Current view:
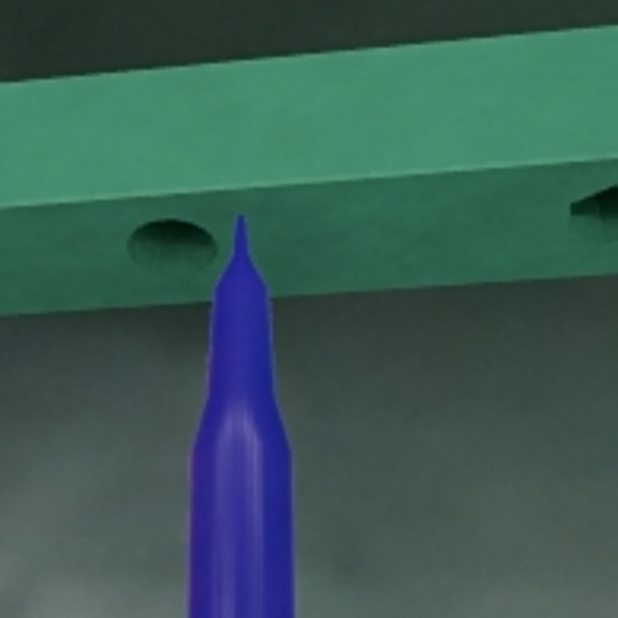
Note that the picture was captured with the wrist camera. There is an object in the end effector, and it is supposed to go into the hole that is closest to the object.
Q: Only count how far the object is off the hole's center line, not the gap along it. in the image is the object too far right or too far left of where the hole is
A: too far right

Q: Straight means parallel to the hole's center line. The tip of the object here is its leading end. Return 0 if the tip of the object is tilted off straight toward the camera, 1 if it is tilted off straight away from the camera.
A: 0

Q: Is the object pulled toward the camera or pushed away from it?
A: pulled

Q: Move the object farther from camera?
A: Yes

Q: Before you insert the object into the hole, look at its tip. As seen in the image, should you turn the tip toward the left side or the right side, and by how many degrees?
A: The right side, 2 degrees
